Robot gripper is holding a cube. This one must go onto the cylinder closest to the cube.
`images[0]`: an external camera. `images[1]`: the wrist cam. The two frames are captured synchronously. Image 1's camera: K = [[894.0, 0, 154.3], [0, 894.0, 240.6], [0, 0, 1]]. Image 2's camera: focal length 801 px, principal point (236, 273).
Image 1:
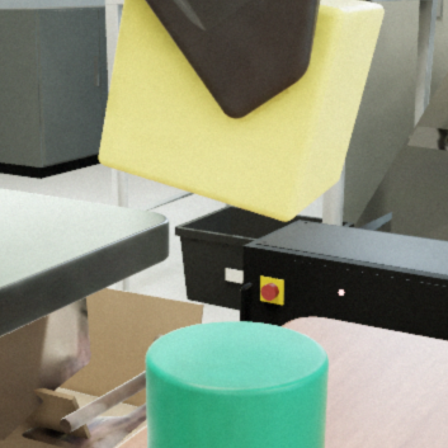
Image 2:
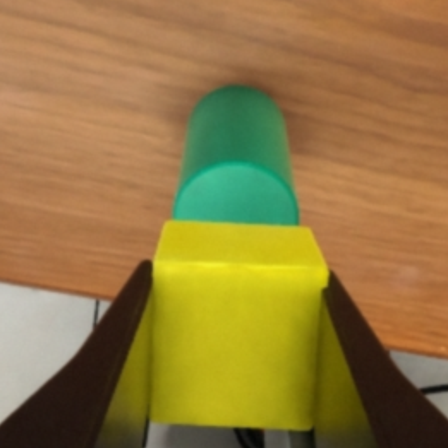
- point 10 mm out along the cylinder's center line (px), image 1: (237, 292)
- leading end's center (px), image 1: (223, 175)
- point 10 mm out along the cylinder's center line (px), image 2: (235, 241)
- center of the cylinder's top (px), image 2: (236, 221)
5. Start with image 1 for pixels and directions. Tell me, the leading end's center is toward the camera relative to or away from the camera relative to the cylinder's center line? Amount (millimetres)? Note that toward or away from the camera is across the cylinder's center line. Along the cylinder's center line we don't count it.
1 mm away
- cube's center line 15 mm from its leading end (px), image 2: (233, 321)
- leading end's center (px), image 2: (233, 294)
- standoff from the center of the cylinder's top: 29 mm
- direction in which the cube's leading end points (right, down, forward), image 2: [0.00, -0.30, 0.95]
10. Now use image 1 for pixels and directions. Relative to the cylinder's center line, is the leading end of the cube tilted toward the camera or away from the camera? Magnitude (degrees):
4° away
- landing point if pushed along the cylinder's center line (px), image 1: (222, 348)
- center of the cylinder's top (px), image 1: (236, 351)
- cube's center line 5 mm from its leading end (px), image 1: (230, 144)
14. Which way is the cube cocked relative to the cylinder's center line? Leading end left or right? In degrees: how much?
11° left
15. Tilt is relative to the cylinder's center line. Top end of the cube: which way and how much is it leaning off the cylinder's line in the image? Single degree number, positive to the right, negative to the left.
11°
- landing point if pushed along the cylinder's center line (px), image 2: (234, 230)
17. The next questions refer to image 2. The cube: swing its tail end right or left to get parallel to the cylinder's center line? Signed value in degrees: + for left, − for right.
0
